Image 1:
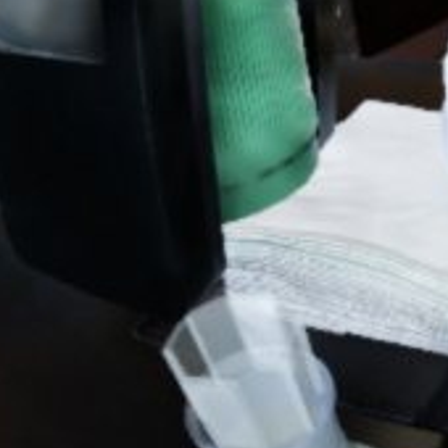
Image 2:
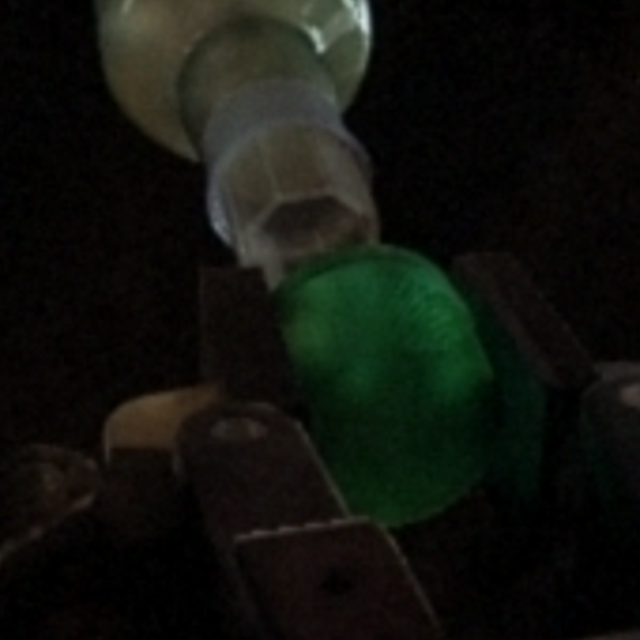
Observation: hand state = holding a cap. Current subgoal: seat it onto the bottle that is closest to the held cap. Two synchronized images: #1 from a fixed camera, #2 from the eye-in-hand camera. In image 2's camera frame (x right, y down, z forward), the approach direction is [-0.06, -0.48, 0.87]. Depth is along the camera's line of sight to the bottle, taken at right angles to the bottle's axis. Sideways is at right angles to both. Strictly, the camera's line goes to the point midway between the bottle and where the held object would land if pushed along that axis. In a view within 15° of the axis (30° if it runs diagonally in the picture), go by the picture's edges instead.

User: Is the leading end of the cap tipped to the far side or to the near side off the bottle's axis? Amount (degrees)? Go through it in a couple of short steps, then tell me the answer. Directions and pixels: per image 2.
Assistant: If it were straight, the cap would be seen about 40° from end-on
It's seen about 36° from end-on
Its rear end leans 40 - 36 = 4° to the near side, so its leading end points to the far side
Final answer: 4° to the far side
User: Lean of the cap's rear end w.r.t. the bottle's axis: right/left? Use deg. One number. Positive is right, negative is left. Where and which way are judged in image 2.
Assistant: -1
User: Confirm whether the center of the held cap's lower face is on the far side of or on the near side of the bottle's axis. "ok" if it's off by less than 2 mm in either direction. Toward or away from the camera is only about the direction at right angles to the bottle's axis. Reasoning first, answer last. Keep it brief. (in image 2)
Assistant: Image 2: leading end at [357, 334], bottle at [310, 250]
Image 1: leading end at [209, 172], bottle at [230, 336]
Let g be the gap along the axis, d the offset away from image 2's camera, and s the offset to the right in image 2
s ≈ 2.2 mm
In image 2 it looks 11.2 mm out along the axis: 0.59 g + 0.81 d - 0.01 s = 11.2
In image 1 it looks 4.5 mm across the axis (right is positive): -0.92 d - 0.4 s = 4.5
Solving: g = 27.0 mm, d = -5.8 mm
Final answer: near side
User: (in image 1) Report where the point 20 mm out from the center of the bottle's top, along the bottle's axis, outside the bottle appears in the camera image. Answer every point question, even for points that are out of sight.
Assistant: [185, 222]
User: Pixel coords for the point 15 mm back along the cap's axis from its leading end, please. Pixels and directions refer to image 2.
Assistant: [382, 410]
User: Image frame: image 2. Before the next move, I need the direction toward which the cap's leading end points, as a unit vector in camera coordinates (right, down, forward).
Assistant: [-0.02, -0.44, 0.90]
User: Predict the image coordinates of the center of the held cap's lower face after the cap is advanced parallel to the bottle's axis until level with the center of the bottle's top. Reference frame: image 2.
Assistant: [313, 211]
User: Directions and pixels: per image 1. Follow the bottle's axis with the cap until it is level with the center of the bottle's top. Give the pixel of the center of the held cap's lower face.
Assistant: [269, 343]
